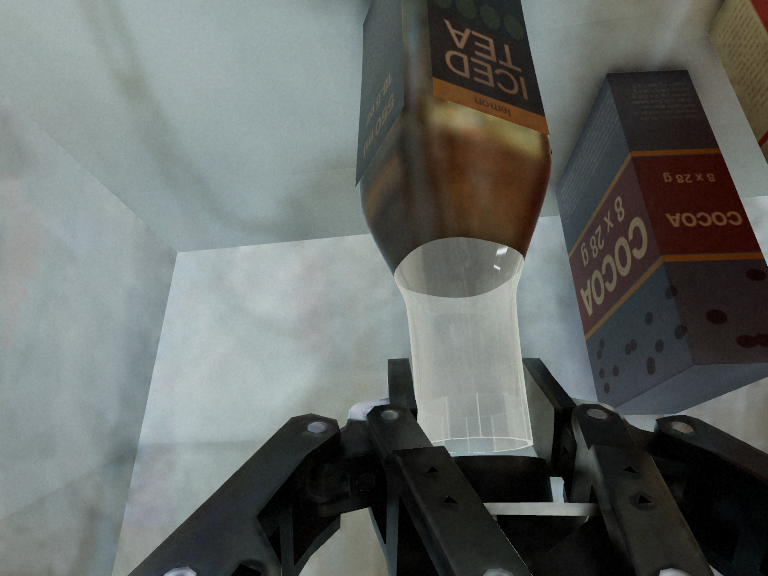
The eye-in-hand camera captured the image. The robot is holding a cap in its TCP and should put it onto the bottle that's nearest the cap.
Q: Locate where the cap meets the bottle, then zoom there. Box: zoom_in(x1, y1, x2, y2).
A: zoom_in(340, 340, 570, 570)
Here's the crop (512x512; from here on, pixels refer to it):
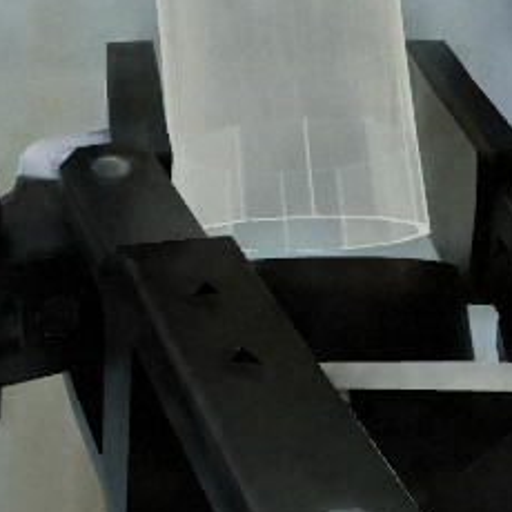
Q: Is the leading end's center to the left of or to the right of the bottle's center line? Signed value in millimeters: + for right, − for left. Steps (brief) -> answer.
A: Leading end at [302, 273], bottle at [298, 236]
Gap along the axis ≈ 4.9 mm
Pushed straight on, it lands at [299, 234]
Its miss has a component of 0.8 px right
Scale that way ≈ 7.39 px/mm
Offset = 0.8 / 7.39 = 0.1 mm
Answer: 0.1
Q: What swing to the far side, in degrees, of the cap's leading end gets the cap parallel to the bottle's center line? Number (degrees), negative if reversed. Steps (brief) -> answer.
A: If it were straight, the cap would be seen about 85° from end-on
It's seen about 85° from end-on
Its rear end leans 85 - 85 = 0°
Answer: 0
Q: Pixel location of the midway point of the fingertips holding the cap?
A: [269, 98]
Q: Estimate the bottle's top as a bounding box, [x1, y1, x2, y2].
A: [170, 217, 430, 251]
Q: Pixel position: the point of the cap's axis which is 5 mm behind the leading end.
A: [306, 313]
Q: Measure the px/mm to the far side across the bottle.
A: 1.0
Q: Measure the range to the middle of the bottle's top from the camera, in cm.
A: 15.8 cm
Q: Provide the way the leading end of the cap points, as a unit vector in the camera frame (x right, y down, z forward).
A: [-0.01, -0.91, 0.43]
